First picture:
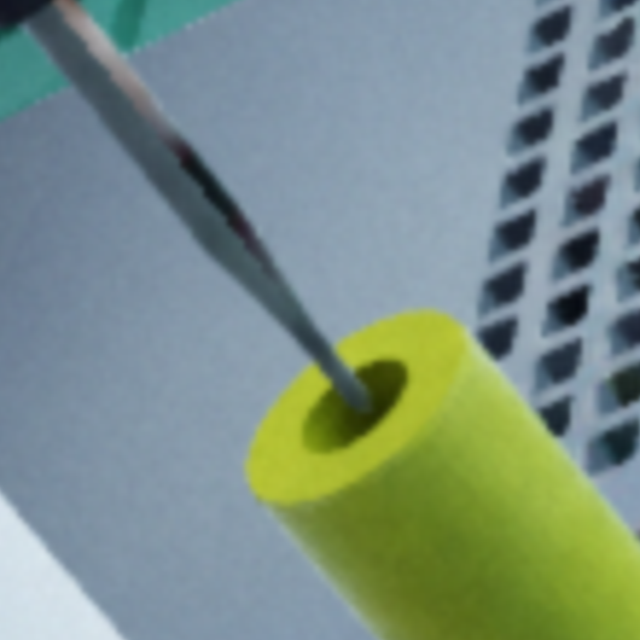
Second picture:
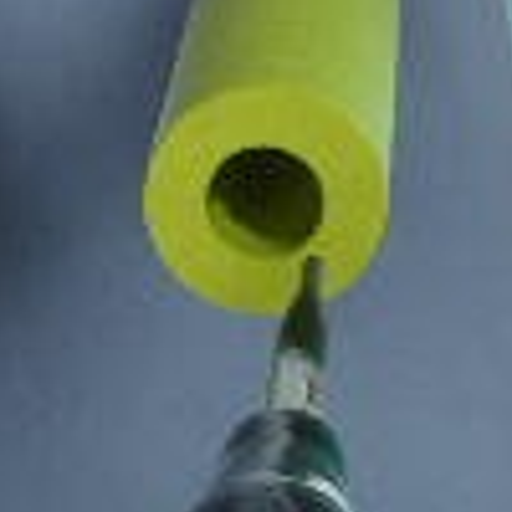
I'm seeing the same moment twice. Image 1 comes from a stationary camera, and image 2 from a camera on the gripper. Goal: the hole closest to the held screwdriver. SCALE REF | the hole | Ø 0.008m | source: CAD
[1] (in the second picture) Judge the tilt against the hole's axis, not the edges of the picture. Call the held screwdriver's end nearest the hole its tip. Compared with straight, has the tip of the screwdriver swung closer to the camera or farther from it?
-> farther
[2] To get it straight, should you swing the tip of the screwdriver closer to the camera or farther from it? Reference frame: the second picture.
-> closer
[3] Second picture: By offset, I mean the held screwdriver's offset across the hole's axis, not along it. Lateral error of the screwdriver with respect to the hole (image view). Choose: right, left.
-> Right
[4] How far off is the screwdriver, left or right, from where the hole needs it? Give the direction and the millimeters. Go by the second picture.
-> 3.8 mm right
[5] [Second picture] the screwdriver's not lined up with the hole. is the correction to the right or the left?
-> to the left
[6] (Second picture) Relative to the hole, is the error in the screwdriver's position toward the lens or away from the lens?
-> Away from the lens
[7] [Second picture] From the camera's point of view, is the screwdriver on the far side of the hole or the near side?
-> The far side
